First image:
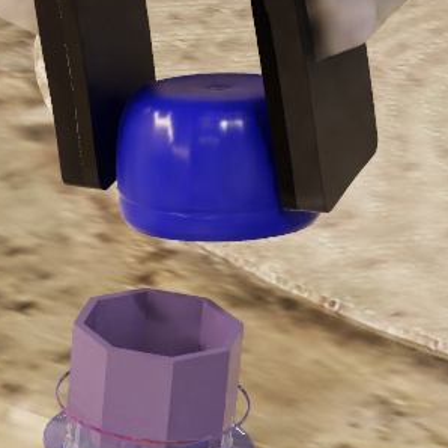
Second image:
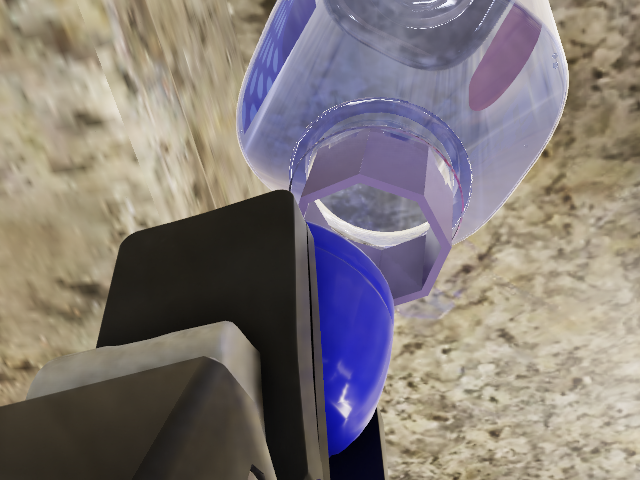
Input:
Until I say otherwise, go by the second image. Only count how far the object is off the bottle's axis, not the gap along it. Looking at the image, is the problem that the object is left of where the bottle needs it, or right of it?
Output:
It's left of it.
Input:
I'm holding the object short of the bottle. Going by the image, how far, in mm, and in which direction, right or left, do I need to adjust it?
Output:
9.9 mm, right
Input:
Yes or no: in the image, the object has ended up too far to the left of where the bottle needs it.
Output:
Yes
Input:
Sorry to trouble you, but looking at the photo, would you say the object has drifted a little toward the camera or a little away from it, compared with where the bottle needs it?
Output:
toward
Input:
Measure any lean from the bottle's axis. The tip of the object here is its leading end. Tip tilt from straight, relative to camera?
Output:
11.1° toward the camera.
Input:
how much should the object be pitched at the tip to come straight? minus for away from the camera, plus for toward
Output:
-11.1°
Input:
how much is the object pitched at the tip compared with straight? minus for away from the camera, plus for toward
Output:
+11.1°
